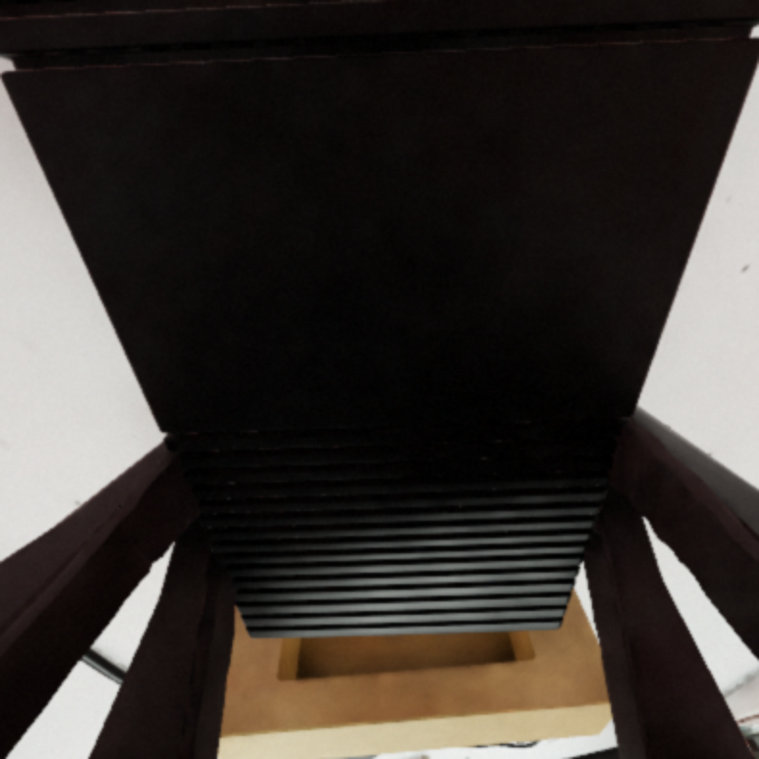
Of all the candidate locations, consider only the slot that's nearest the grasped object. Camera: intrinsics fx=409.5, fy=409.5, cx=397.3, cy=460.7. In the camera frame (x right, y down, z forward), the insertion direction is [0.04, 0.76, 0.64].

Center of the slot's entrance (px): [403, 619]
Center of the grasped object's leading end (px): [403, 584]
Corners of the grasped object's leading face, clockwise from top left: [276, 546], [528, 538], [562, 633], [247, 642]
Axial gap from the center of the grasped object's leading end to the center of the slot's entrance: 24.3 mm
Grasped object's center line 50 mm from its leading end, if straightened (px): [393, 406]

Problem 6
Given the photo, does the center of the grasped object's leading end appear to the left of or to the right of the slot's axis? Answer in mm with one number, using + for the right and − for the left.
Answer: 0.4

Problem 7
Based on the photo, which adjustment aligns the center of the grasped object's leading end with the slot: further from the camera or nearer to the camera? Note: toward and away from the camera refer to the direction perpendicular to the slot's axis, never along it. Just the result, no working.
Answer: Further

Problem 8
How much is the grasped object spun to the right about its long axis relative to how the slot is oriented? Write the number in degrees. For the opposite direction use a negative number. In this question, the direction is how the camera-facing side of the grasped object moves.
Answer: -3

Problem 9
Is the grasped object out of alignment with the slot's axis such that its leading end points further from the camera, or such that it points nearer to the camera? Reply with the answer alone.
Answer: Nearer

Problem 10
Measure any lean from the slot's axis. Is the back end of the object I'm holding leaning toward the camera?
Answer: No.

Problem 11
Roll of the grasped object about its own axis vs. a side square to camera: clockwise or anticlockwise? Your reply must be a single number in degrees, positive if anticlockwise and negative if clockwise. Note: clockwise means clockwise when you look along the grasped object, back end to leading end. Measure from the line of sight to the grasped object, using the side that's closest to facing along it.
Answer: -1
